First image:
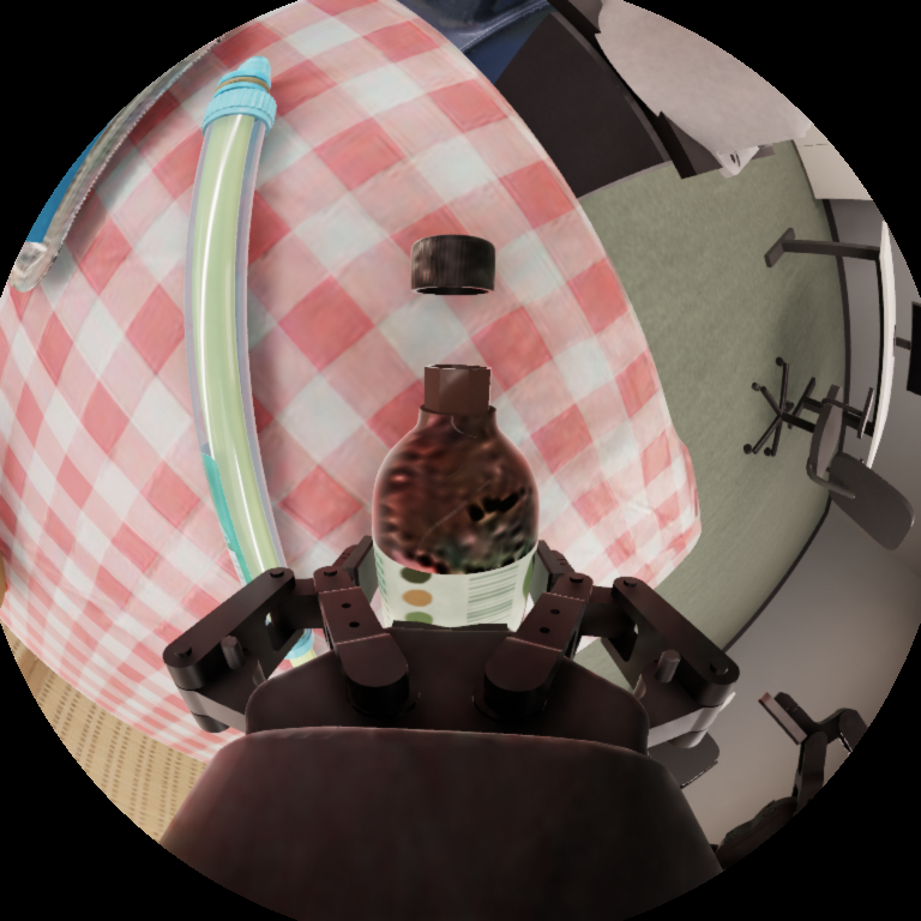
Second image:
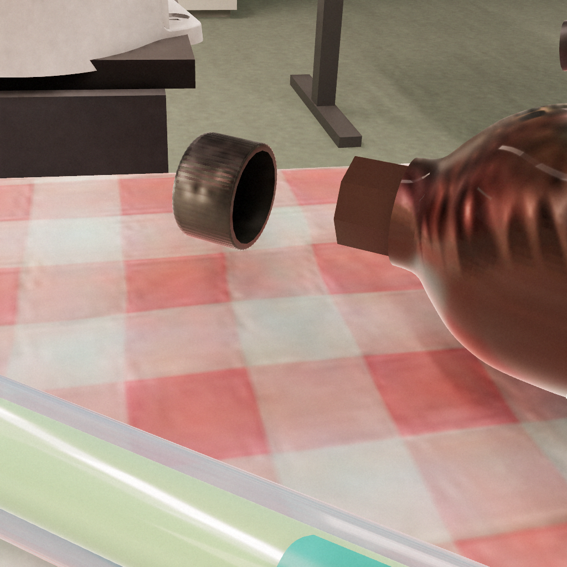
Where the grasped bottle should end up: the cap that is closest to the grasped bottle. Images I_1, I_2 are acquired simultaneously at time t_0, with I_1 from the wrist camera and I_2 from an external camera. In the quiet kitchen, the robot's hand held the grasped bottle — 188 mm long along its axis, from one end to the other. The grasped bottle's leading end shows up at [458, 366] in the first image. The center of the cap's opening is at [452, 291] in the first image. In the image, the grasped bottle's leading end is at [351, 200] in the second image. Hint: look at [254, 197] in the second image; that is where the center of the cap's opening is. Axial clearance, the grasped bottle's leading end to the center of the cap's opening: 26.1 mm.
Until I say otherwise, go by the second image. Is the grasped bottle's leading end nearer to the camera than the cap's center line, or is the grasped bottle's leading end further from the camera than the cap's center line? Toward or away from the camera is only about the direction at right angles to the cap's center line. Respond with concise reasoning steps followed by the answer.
The second image: leading end at [351, 200], cap at [254, 197]
The first image: leading end at [458, 366], cap at [452, 291]
Let g be the gap along the axis, d the offset away from the second image's camera, and s the offset downward in the second image
s ≈ -5.0 mm
In the second image it looks 23.6 mm out along the axis: 0.92 g + 0.39 d + 0.01 s = 23.6
In the first image it looks 2.5 mm across the axis (right is positive): 0.75 d - 0.66 s = 2.5
Solving: g = 26.2 mm, d = -1.1 mm
Final answer: nearer
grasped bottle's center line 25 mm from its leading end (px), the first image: [457, 437]
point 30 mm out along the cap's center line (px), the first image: [451, 376]
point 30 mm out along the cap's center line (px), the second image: [362, 223]
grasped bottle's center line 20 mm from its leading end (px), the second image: [429, 216]
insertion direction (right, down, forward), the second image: [-0.91, -0.25, 0.33]
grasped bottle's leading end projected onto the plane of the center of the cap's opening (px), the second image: [257, 178]
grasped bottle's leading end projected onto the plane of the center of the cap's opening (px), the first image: [460, 289]
